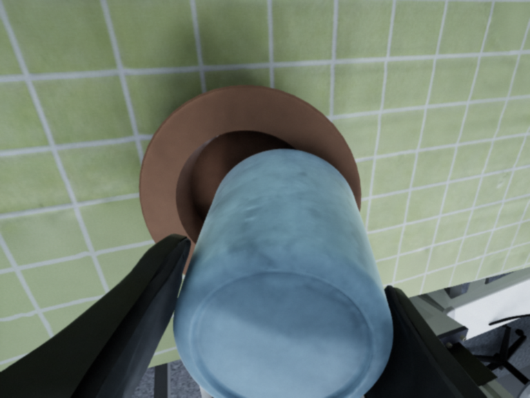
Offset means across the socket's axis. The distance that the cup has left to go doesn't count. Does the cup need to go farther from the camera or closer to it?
Closer to the camera, by 3.7 mm.
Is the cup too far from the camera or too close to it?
Too far from the camera, by 3.7 mm.
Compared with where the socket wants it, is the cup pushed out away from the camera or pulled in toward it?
Pushed out
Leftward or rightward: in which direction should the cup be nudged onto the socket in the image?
Leftward
